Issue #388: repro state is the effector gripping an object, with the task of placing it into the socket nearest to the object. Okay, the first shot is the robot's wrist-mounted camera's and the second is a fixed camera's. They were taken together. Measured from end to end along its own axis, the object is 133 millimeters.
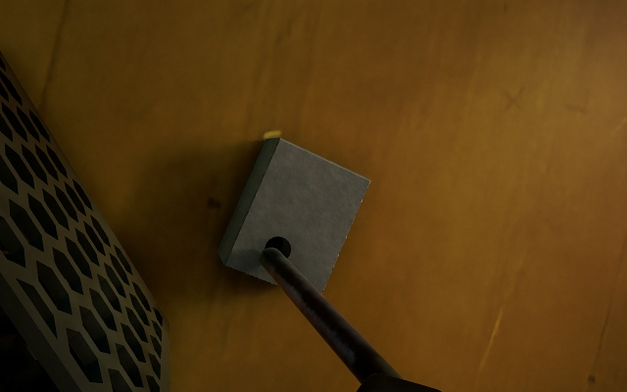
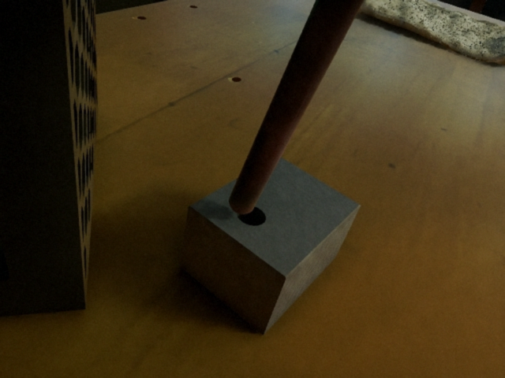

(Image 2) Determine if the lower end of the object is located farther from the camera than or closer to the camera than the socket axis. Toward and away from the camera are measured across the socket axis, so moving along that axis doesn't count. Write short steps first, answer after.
Image 2: leading end at (239, 206), socket at (251, 215)
Image 1: leading end at (268, 256), socket at (278, 249)
Let g be the gap along the axis, d the offset away from image 2's camera, and s the offset to the right in image 2
s ≈ -4.8 mm
In image 2 it looks 1.9 mm out along the axis: 0.76 g + 0.66 d + 0.01 s = 1.9
In image 1 it looks -1.0 mm out along the axis: 0.26 g - 0.73 d + 0.63 s = -1.0
Solving: g = 3.8 mm, d = -1.4 mm
Answer: closer

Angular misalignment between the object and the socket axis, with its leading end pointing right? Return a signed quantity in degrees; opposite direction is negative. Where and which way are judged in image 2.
-8

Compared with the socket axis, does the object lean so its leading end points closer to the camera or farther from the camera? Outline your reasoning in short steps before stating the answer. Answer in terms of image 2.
If it were straight, the object would be seen about 50° from end-on
It's seen about 39° from end-on
Its tail end leans 50 - 39 = 11° closer to the camera, so its leading end points farther from the camera
Answer: farther

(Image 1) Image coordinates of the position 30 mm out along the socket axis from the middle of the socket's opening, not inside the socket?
(294, 264)

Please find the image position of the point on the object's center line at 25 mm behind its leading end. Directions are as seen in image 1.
(290, 281)

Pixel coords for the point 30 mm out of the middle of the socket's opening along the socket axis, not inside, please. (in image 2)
(270, 145)

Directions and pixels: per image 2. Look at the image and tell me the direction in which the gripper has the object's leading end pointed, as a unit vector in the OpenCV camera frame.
[-0.30, 0.60, 0.74]

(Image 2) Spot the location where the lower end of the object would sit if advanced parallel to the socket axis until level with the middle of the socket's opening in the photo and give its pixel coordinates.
(237, 214)

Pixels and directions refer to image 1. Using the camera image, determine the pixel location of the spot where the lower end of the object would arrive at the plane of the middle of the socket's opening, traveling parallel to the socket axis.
(266, 254)

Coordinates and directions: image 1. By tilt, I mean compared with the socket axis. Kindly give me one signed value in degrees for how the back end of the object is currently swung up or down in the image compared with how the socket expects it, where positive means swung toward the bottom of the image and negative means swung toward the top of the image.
+10°
